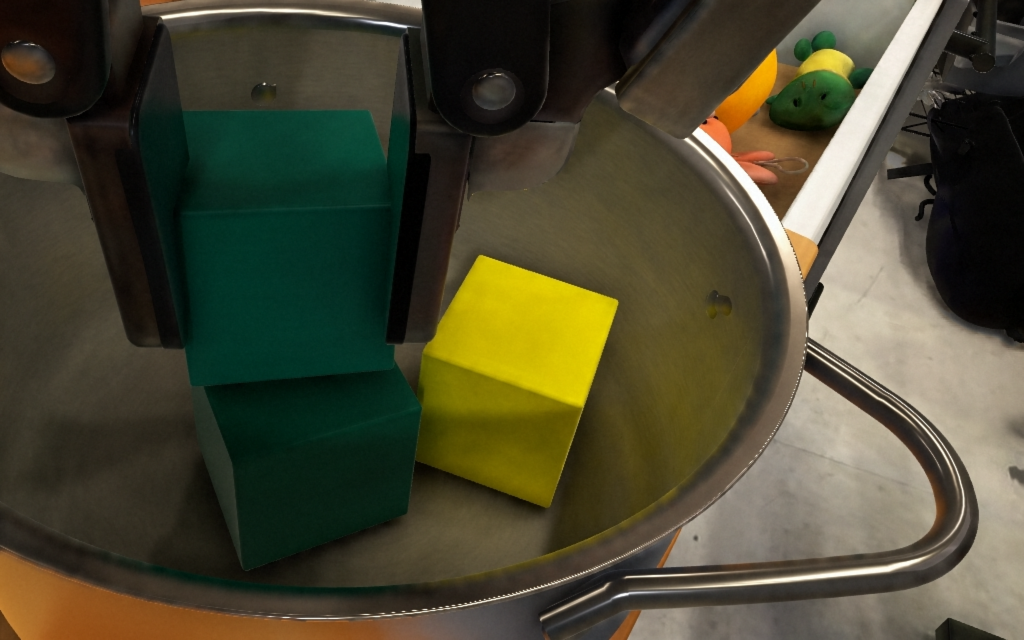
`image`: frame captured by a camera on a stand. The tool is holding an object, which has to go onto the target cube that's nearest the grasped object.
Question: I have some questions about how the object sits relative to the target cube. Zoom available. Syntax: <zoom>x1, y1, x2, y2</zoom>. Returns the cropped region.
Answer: <zoom>0, 20, 560, 580</zoom>
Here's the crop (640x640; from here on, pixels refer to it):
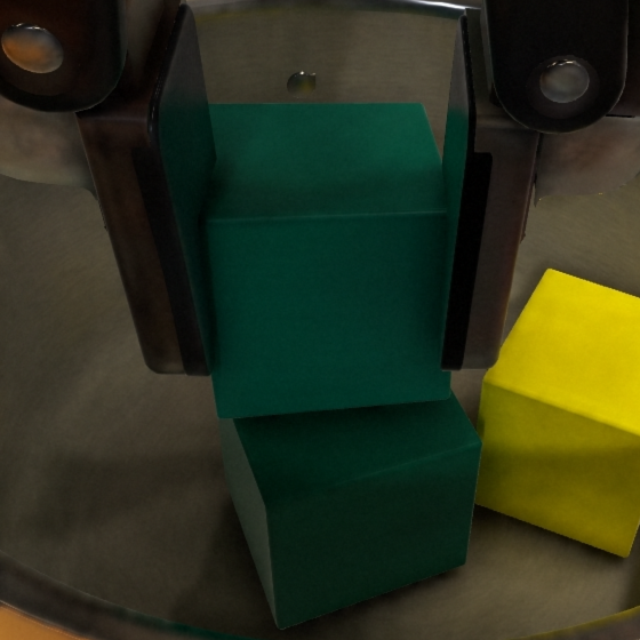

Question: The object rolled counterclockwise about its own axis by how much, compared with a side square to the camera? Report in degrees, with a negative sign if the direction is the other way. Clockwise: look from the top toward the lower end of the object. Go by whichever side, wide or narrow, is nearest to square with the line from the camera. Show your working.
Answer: Across its lower end, its midline runs from (218, 349) to (434, 334)
Square to the camera, that would run from (219, 347) to (435, 336)
So it's rolled about 2° counterclockwise
Answer: 2

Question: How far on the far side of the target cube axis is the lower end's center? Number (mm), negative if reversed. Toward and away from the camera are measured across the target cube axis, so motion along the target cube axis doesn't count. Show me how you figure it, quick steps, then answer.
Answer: Lower end at (329, 341), target cube at (343, 395)
Gap along the axis ≈ 3.3 mm
Pushed straight on, it lands at (330, 358)
Its miss has a component of 37.6 px to the far side
Scale that way ≈ 5.09 px/mm
Offset = 37.6 / 5.09 = 7.4 mm
Answer: 7.4

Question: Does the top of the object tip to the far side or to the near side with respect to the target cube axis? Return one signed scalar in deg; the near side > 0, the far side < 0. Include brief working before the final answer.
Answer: Lower end at (329, 341)
20 mm back along its center line: (323, 218)
If it were straight, that would be at (327, 226)
The difference has a component of 8.8 px to the far side
At about 4.73 px/mm, that's 8.8 / 4.73 = 1.9 mm
Its top leans asin(1.9 / 20) = 5° that way, so its lower end points to the near side
Answer: -5

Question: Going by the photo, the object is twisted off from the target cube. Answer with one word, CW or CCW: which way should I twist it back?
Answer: CCW

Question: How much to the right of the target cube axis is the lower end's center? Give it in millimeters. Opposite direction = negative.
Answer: -1.8

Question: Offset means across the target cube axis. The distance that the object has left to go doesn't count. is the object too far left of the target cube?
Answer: yes

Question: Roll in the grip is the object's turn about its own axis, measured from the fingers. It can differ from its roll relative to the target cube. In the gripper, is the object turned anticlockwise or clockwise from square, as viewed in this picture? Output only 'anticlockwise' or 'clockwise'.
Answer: anticlockwise

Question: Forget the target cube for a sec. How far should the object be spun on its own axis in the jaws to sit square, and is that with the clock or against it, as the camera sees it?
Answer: 7 degrees with the clock

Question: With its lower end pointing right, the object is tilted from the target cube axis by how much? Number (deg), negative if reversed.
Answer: 1

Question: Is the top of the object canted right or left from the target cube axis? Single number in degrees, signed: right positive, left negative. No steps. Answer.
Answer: -1
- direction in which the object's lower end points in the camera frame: [-0.12, 0.79, 0.61]
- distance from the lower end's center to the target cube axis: 7.6 mm
